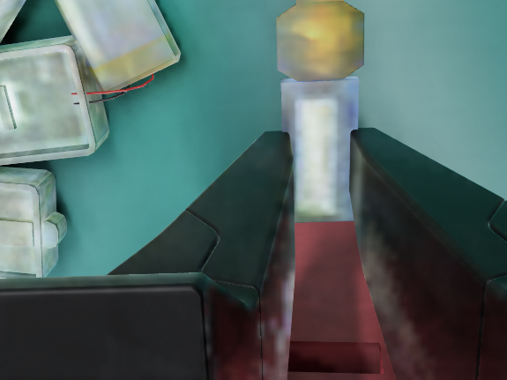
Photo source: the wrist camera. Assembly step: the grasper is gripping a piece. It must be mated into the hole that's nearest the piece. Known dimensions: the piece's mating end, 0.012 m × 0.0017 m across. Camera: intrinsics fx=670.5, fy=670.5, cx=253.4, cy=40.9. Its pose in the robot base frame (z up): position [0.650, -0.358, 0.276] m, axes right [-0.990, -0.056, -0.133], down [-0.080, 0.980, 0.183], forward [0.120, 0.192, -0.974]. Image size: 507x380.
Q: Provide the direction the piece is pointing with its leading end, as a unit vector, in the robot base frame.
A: [-0.07, 0.98, -0.17]
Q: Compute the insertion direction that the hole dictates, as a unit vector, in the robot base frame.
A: [-0.12, 0.99, 0.00]
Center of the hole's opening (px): (323, 356)
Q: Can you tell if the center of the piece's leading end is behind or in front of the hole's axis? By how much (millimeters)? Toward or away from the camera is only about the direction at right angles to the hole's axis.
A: Behind, 12.2 mm
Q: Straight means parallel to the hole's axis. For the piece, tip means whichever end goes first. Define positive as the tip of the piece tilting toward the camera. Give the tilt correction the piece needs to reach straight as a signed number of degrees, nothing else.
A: 10
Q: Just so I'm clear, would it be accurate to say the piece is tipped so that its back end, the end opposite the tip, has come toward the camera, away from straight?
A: Yes
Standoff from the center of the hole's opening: 16.6 mm
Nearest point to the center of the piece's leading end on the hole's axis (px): (319, 256)
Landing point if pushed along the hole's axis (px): (323, 310)
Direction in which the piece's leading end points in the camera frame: [0.04, 0.94, 0.35]
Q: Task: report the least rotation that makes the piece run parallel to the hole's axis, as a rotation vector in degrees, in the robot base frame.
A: [10, 1, 2]
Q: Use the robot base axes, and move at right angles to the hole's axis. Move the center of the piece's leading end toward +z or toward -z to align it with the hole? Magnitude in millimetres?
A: +z, 12.2 mm
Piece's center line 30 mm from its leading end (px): (318, 52)
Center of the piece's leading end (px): (319, 219)
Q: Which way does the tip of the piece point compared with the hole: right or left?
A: Left
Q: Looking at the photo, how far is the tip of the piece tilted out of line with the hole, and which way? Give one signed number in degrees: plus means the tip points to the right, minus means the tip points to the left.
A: -2°
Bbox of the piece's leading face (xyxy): [283, 215, 355, 223]
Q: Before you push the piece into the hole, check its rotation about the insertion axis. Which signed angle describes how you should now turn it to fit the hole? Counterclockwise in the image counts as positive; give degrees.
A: -7°
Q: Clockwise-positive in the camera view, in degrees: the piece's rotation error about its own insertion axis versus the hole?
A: -7°
